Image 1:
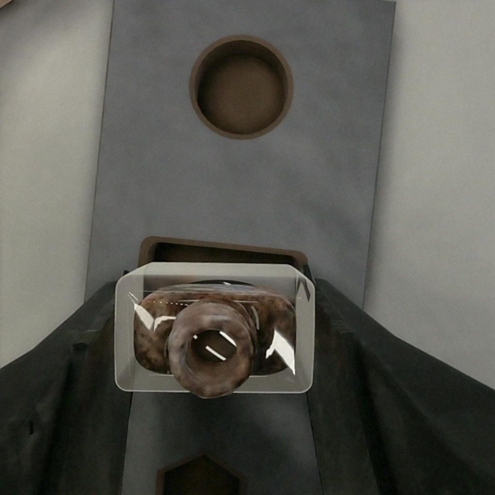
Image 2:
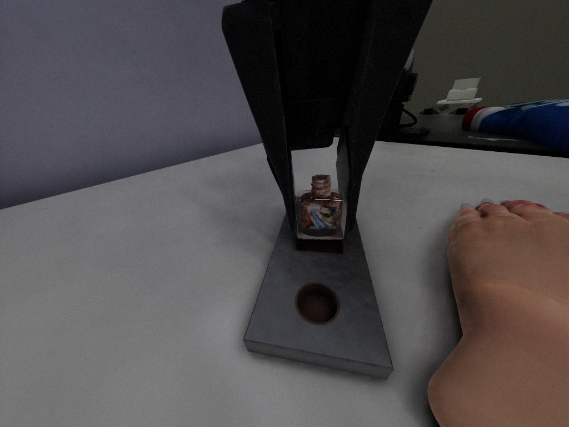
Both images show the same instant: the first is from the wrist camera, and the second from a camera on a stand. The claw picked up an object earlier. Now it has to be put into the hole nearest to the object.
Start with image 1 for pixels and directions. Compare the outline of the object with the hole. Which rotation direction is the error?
Counterclockwise
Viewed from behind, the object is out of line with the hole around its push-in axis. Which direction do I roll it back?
Clockwise
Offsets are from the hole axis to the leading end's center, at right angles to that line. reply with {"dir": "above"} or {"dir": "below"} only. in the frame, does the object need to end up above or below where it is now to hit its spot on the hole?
{"dir": "above"}
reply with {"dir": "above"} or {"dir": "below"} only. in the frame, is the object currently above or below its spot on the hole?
{"dir": "below"}
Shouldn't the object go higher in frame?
Yes
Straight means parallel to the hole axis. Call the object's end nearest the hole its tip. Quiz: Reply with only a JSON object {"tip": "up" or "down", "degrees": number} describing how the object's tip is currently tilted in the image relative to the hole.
{"tip": "up", "degrees": 1.8}
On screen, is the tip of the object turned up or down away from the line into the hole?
up
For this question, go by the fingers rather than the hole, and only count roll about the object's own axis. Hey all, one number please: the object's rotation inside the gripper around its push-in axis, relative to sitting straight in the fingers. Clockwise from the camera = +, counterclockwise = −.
2.4°
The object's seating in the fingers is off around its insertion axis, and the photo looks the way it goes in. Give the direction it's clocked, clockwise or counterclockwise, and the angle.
clockwise, 2.4°
